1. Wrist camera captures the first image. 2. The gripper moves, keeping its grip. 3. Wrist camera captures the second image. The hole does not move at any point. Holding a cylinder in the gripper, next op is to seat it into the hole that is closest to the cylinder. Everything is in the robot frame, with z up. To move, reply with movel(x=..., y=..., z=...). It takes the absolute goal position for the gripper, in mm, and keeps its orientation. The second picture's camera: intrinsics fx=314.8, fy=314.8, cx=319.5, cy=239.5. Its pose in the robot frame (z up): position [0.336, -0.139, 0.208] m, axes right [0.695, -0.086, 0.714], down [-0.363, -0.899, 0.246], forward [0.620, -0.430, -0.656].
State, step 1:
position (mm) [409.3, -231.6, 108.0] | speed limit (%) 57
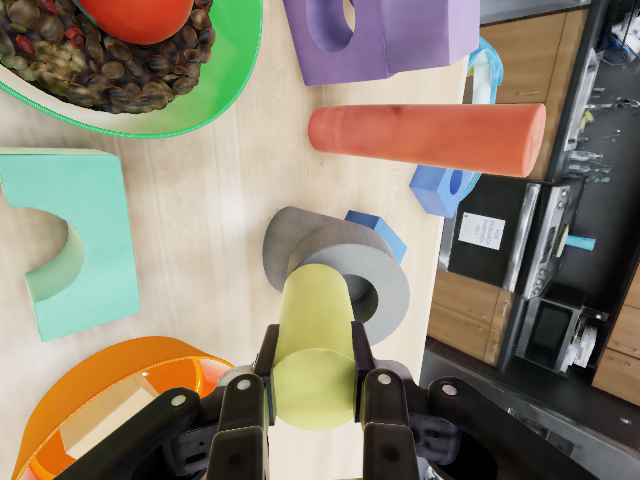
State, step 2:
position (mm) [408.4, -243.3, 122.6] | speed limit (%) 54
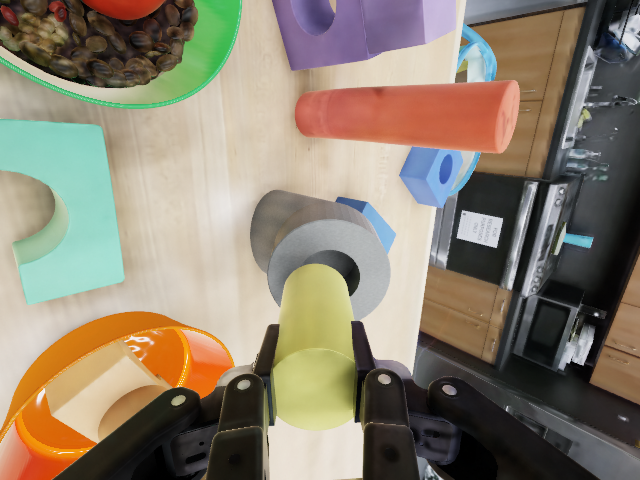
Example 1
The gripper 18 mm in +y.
movel(x=408.4, y=-225.3, z=122.6)
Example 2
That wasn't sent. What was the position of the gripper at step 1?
[409.3, -231.6, 108.0]
